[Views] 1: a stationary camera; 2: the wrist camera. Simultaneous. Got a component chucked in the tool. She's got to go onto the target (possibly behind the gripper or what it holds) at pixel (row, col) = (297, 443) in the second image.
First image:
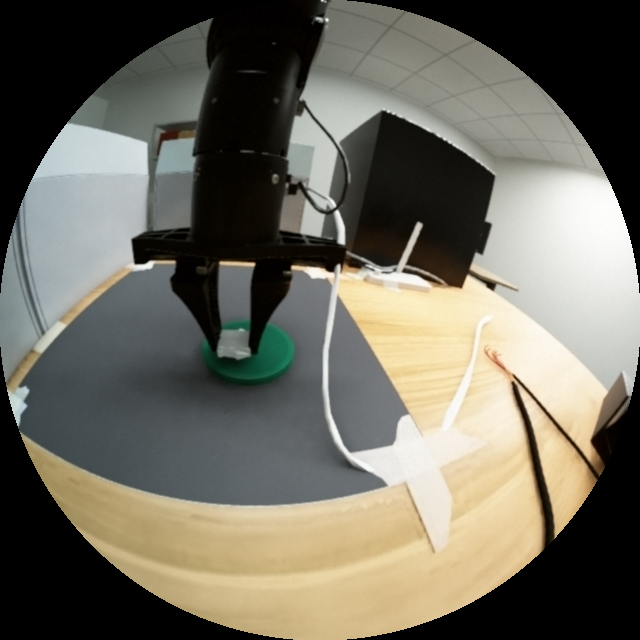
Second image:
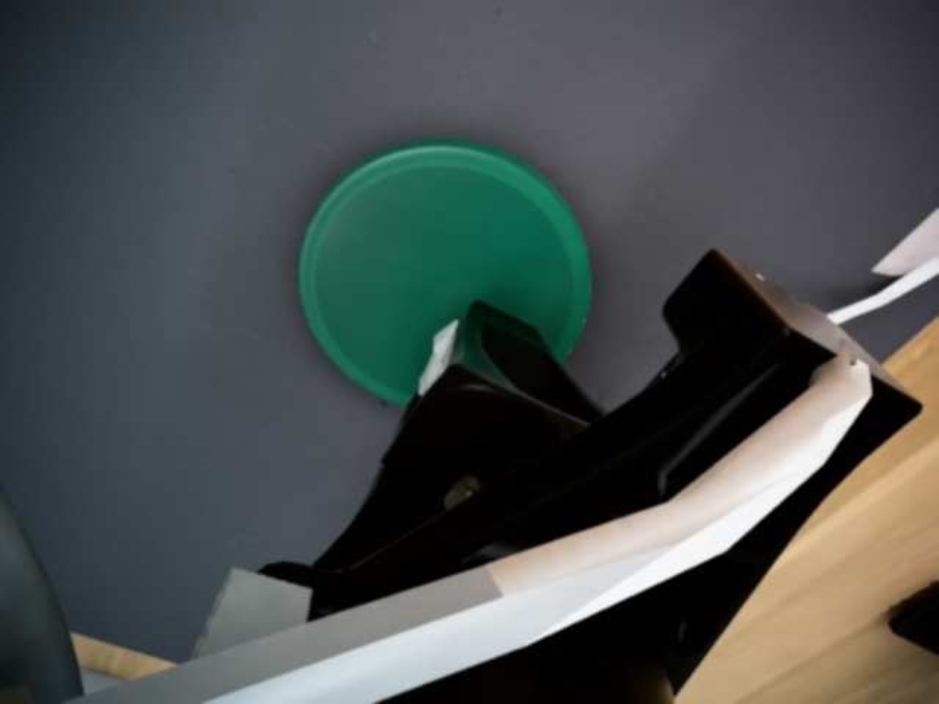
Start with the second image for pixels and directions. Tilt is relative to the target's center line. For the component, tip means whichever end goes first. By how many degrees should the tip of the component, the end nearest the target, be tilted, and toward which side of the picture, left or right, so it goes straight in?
3.1° to the right
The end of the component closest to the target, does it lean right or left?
It leans left.
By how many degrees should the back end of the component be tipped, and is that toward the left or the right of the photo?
3.1°, toward the left.
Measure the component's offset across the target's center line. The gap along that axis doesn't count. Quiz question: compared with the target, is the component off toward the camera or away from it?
Away from it
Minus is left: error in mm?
11.6 mm
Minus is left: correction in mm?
-11.6 mm
